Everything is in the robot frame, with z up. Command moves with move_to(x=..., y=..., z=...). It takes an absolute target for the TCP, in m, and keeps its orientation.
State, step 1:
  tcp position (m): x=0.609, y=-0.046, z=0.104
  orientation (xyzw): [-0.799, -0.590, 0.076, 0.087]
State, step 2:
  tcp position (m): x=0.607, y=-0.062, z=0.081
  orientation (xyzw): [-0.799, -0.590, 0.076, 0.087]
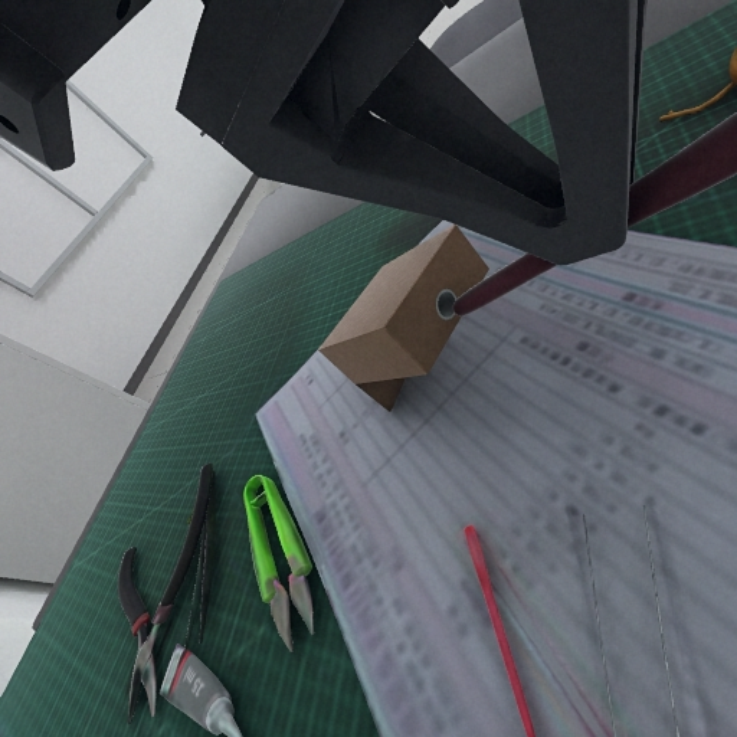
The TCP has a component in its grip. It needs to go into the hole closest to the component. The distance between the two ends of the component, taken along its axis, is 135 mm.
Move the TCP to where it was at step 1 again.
move_to(x=0.609, y=-0.046, z=0.104)

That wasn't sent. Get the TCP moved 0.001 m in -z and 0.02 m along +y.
move_to(x=0.607, y=-0.042, z=0.080)
